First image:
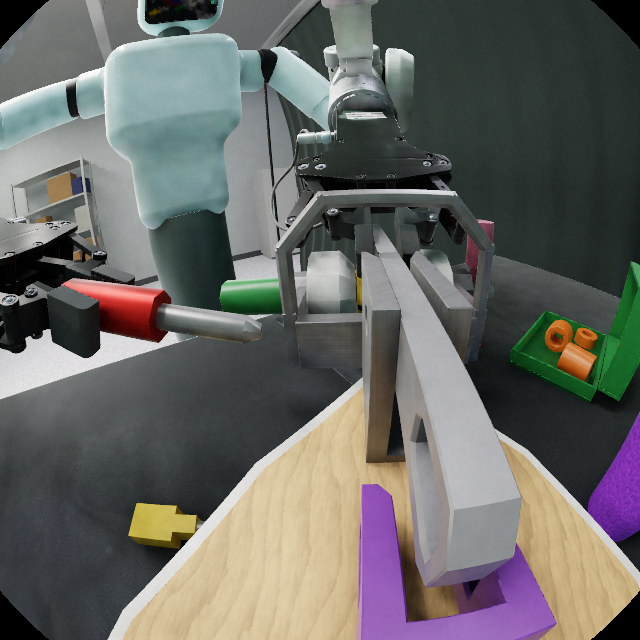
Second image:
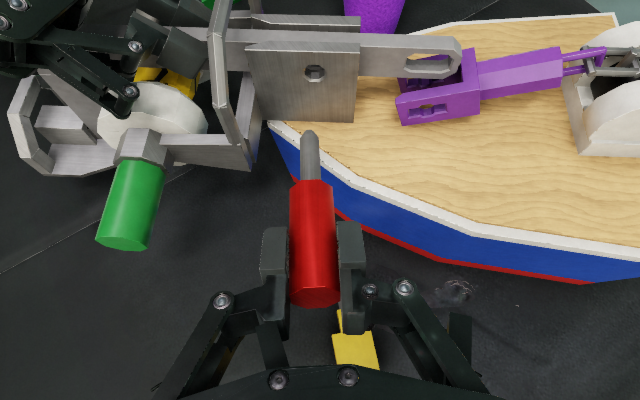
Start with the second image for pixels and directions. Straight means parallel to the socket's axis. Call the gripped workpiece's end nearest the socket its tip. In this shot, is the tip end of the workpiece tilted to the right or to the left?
It's tilted to the left.

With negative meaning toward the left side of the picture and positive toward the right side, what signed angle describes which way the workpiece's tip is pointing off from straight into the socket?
-5°

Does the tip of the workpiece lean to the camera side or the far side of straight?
It leans to the far side, by 14°.

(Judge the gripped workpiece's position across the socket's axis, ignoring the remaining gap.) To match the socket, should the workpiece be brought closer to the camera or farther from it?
Closer

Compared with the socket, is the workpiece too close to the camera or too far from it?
Too far
